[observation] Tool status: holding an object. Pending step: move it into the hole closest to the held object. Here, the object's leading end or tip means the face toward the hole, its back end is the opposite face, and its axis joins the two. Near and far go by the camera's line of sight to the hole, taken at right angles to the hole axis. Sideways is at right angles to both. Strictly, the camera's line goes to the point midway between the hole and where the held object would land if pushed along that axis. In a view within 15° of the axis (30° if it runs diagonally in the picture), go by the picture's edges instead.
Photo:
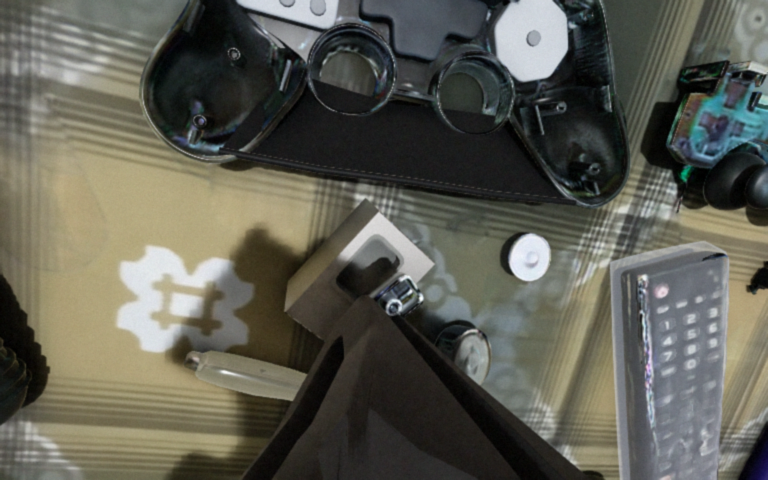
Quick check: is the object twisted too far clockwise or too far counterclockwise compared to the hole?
clockwise
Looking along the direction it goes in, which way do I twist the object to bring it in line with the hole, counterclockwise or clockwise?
Twist it 13° counterclockwise.
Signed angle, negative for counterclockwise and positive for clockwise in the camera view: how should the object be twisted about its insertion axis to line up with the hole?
-13°
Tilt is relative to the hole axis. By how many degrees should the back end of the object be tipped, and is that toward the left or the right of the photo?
9°, toward the left.
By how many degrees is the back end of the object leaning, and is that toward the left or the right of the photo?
9°, toward the right.
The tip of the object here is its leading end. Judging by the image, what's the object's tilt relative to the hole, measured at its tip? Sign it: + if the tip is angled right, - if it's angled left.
-9°
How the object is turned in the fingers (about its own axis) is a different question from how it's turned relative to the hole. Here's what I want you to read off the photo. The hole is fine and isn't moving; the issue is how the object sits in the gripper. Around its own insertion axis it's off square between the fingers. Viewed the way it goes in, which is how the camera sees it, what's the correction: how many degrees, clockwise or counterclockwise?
20 degrees counterclockwise
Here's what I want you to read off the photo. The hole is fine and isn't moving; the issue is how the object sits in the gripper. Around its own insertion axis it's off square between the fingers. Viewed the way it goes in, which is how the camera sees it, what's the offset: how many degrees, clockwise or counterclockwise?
20 degrees clockwise
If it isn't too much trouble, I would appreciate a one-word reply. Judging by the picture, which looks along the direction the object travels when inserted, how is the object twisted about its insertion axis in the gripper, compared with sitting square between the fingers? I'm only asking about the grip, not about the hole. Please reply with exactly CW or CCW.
CW
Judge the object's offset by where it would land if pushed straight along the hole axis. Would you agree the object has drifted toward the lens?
No
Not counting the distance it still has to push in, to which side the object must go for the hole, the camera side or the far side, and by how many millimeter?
To the camera side, 2 mm.
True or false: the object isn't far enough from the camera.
False
